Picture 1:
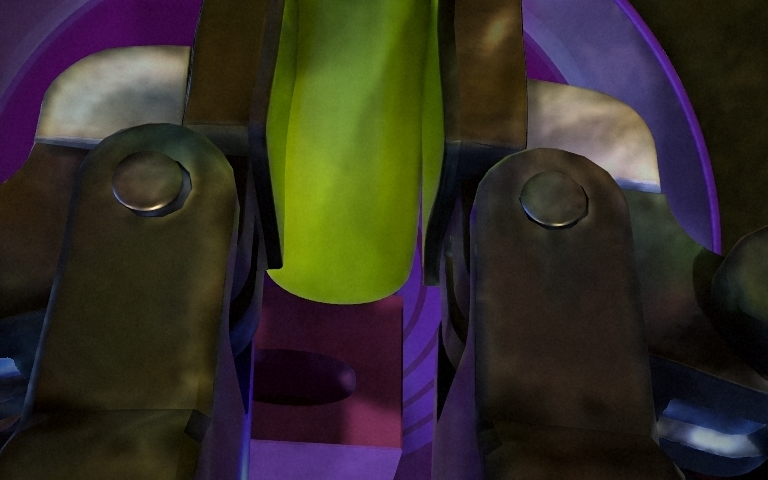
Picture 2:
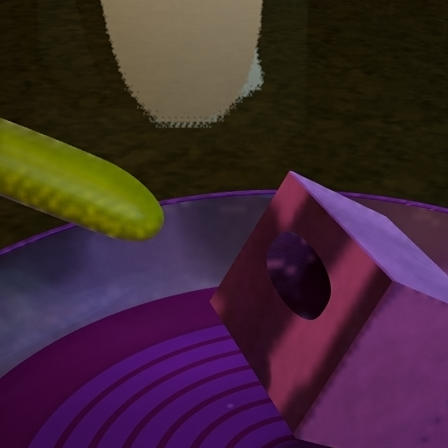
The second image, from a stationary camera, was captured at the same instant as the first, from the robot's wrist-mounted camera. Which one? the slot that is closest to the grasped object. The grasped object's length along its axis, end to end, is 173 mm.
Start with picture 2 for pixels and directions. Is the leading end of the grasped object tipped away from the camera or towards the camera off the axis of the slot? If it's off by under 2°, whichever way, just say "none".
none
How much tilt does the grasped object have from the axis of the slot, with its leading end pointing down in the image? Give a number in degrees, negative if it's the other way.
0
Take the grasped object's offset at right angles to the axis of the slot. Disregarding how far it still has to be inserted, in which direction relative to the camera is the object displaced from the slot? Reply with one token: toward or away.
away
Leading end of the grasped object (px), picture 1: (335, 295)
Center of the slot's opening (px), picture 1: (287, 376)
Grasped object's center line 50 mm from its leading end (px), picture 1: (356, 75)
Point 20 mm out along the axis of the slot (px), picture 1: (289, 323)
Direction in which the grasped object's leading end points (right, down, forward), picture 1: [-0.09, 0.58, 0.81]
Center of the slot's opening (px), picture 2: (297, 273)
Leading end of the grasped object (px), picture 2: (158, 216)
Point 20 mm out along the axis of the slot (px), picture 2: (208, 239)
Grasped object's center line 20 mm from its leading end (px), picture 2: (52, 175)
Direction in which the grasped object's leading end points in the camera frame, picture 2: [0.70, 0.32, 0.64]
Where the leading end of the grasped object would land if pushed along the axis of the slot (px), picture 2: (277, 264)
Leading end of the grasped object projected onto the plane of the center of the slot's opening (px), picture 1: (326, 370)
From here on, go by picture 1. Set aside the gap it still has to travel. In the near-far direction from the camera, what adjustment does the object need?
Move it nearer the camera.
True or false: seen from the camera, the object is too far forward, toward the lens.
False
